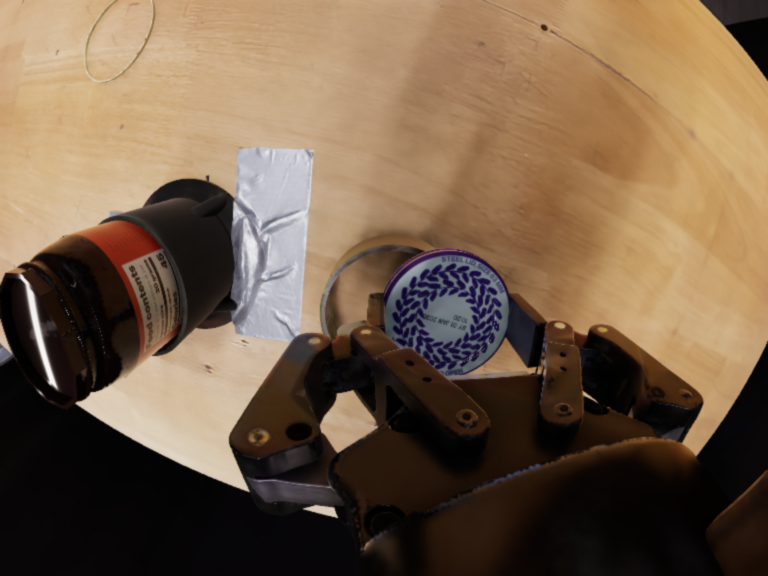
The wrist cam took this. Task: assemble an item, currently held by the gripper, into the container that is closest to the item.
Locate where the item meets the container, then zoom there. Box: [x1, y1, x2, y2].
[270, 150, 660, 540]
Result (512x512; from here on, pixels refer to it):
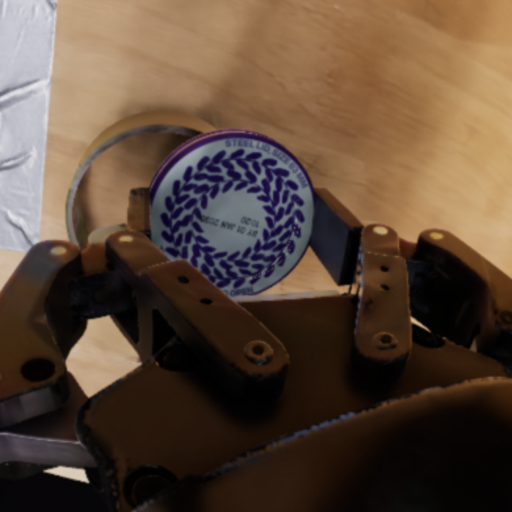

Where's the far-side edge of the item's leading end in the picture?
(240, 289)

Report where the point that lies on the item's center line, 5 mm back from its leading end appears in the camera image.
(232, 219)

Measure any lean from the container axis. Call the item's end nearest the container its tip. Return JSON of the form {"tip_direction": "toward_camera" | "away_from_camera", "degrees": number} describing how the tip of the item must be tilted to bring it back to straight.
{"tip_direction": "toward_camera", "degrees": 4}

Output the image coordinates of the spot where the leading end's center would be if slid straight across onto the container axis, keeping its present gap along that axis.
(160, 240)

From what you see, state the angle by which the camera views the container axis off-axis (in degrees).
24 degrees

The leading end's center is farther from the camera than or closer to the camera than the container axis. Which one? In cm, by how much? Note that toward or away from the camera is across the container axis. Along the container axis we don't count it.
closer, 0.56 cm

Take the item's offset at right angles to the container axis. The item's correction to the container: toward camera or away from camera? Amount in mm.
Away from camera, 5.6 mm.

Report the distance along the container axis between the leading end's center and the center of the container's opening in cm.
1.83 cm

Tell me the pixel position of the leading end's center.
(229, 214)

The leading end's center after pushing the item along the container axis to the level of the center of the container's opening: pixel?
(223, 197)

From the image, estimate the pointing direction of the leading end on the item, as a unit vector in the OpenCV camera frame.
[-0.02, -0.24, 0.97]

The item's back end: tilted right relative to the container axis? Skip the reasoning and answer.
yes

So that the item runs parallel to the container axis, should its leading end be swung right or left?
right

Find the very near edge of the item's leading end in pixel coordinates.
(216, 129)
